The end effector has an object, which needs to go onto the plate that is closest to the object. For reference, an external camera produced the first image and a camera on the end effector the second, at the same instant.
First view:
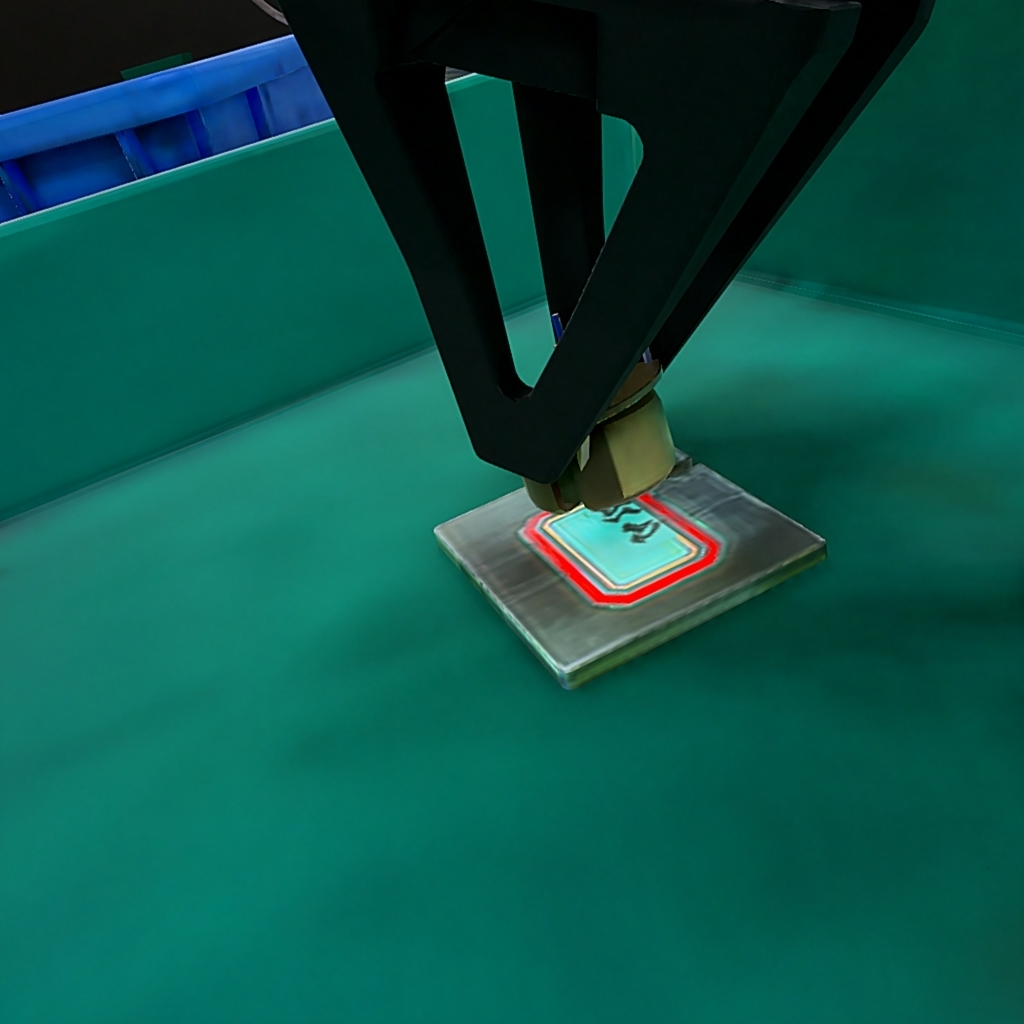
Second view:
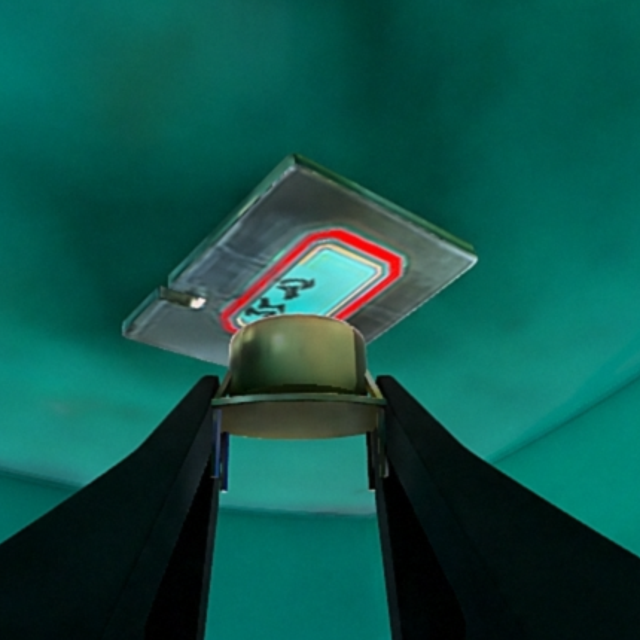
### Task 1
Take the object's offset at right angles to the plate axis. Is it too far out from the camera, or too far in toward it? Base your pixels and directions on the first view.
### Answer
Too far out from the camera, 1.0 mm.

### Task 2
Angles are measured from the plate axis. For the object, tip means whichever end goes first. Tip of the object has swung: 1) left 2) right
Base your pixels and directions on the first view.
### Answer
2

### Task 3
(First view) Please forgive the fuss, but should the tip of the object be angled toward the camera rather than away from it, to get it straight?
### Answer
No
